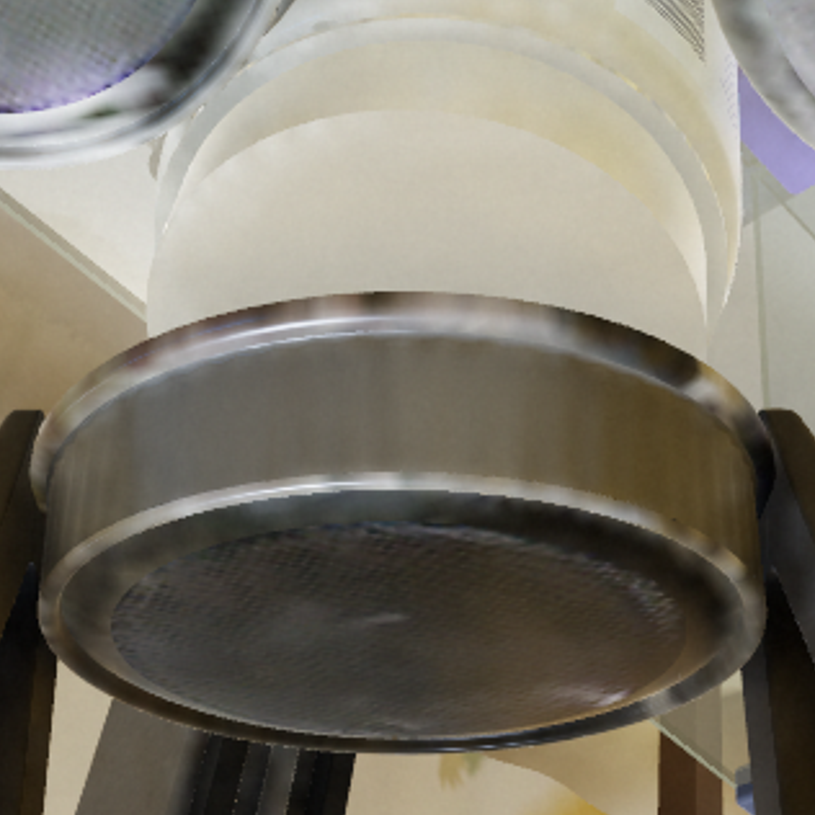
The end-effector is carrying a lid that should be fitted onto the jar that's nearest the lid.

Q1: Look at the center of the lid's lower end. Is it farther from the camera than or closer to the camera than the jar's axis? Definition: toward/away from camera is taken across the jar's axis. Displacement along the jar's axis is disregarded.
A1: Closer

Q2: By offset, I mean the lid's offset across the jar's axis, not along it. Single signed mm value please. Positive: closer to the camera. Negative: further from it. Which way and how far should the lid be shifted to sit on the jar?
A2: -0.9

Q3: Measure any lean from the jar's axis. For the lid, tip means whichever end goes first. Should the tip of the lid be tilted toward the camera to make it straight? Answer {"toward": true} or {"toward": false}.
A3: {"toward": false}

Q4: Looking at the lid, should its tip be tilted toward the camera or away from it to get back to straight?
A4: away

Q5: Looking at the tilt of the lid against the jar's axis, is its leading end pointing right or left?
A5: Left
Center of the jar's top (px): (415, 354)
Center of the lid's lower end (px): (393, 502)
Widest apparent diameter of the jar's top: 564 px
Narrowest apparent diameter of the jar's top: 425 px
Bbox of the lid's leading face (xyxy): [32, 290, 773, 637]
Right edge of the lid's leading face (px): (756, 516)
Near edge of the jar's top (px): (460, 112)
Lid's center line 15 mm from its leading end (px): (393, 644)
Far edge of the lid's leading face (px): (354, 636)
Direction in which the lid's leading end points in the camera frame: [0.04, -0.89, 0.46]
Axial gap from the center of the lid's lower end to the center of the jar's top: 23.1 mm
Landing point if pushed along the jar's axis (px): (422, 348)
